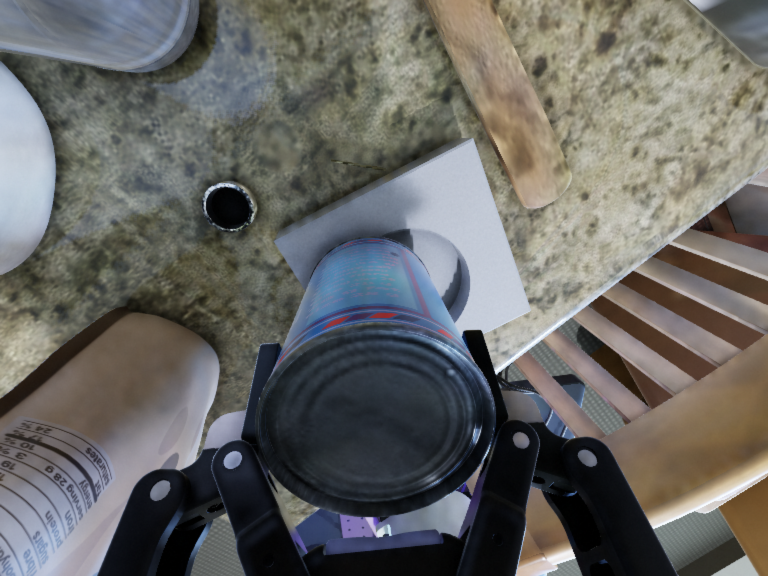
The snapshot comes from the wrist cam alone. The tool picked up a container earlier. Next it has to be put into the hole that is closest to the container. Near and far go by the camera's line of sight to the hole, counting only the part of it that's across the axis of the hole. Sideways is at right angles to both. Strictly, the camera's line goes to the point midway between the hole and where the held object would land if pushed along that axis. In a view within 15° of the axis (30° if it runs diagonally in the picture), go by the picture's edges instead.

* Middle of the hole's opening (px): [408, 291]
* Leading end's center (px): [370, 296]
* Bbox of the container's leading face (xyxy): [307, 235, 432, 351]
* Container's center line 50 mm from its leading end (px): [372, 337]
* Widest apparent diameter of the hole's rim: 129 px
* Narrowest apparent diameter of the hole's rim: 116 px
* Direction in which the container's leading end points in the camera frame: [-0.05, -0.36, 0.93]
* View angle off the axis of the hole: 26 degrees
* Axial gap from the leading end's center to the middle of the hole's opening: 3 mm
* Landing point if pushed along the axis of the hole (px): [370, 294]

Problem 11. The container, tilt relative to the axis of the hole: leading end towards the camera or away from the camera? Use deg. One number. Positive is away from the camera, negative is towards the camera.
3

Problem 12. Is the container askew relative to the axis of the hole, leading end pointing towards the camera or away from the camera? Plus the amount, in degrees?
Away, 3 degrees

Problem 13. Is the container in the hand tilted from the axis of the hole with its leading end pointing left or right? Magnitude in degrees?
Right, 4 degrees
